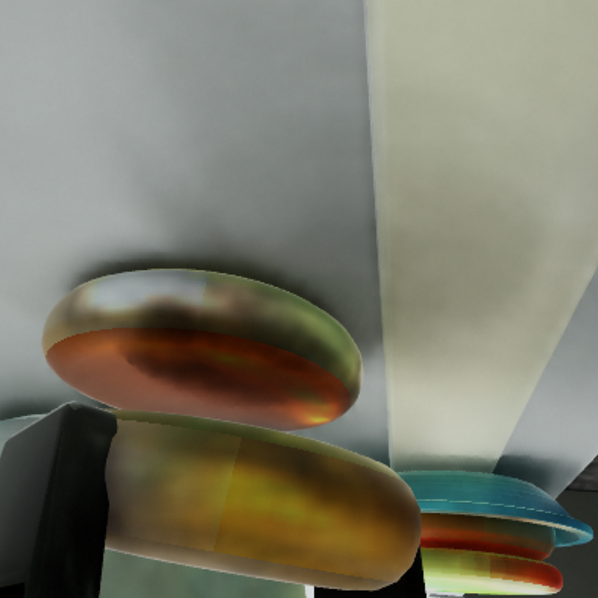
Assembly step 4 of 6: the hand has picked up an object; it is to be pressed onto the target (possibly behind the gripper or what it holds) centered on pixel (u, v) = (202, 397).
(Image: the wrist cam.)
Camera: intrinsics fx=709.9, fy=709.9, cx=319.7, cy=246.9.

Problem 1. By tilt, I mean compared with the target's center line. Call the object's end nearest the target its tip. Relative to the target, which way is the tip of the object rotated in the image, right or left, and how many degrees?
Right, 4.9 degrees

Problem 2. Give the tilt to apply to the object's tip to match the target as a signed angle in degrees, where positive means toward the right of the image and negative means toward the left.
-4.9°

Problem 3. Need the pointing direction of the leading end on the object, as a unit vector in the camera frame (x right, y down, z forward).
[0.18, -0.91, 0.38]

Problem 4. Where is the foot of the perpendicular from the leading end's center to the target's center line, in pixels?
[191, 463]

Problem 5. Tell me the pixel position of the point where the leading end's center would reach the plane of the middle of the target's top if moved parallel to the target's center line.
[259, 366]

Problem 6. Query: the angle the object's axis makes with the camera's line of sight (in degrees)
84.0

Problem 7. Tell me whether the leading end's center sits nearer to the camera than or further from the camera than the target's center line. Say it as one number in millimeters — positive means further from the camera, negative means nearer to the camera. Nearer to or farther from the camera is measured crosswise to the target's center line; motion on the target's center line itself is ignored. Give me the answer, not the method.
-24.1

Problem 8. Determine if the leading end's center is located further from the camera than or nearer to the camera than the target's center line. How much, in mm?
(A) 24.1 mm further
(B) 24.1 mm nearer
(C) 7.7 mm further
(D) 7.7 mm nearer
B

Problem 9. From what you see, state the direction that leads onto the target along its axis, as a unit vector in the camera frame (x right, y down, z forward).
[0.08, -0.87, 0.49]

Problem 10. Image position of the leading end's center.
[249, 441]

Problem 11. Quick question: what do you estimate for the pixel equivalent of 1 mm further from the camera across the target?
1.4

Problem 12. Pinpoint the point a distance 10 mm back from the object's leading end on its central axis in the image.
[236, 502]

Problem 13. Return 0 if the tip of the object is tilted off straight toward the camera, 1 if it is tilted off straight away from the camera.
0

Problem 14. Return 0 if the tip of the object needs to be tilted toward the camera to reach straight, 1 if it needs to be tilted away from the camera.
1

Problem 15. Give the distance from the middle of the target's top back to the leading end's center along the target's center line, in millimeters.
13.5
